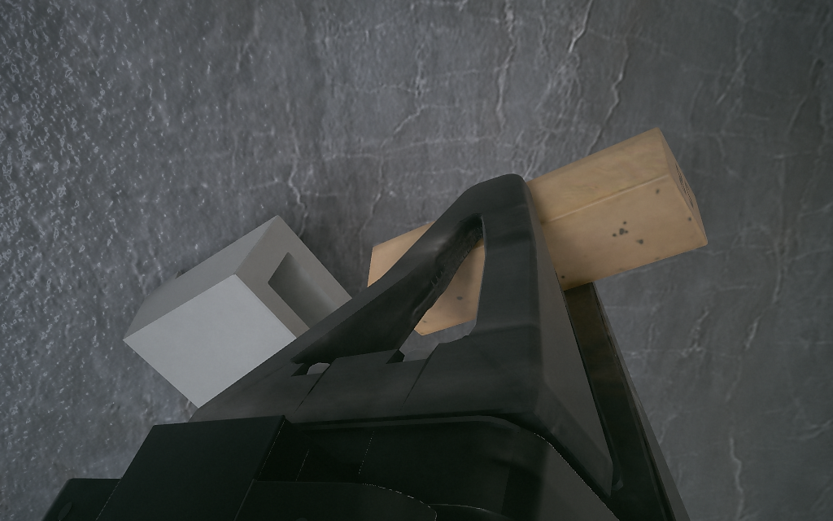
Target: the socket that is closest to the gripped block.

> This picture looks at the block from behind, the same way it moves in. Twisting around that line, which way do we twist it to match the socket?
Clockwise.

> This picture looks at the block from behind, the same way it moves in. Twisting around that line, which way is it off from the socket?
Counterclockwise.

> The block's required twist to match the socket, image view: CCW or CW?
CW

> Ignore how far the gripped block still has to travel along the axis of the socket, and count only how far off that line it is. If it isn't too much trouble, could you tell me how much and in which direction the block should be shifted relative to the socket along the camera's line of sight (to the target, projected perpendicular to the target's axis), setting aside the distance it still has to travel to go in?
3.4 mm toward the camera

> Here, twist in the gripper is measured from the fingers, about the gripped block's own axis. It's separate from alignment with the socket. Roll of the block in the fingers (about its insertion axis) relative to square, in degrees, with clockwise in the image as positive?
-8°

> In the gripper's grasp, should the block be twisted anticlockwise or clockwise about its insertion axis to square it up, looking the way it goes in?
Clockwise

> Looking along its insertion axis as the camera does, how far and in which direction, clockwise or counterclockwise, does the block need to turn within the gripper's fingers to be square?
It needs to turn 8° clockwise in the fingers.

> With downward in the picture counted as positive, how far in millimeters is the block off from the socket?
+9.4 mm

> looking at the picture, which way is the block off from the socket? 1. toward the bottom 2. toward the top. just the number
1

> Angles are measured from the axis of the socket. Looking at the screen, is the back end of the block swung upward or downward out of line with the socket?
downward

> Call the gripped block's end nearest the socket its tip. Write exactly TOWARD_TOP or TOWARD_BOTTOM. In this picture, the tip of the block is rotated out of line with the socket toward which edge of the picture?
TOWARD_TOP
